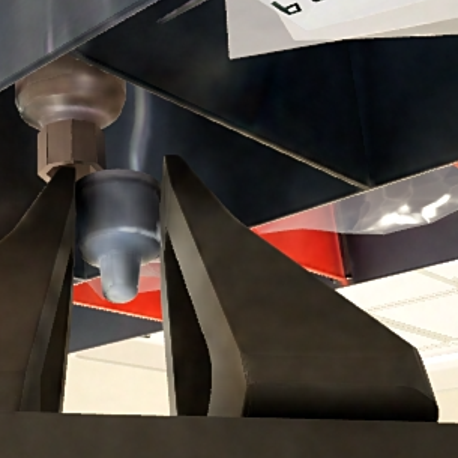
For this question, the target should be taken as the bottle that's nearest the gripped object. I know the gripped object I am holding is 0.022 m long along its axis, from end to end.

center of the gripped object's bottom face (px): [116, 190]
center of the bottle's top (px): [72, 173]
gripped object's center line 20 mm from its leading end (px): [119, 288]
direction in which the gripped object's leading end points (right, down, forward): [-0.01, -0.86, 0.50]
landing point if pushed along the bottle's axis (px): [115, 174]
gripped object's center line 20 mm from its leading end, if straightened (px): [121, 293]

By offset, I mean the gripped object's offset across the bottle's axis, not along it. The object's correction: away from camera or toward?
Toward the camera.

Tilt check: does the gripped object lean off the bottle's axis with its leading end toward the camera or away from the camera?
away
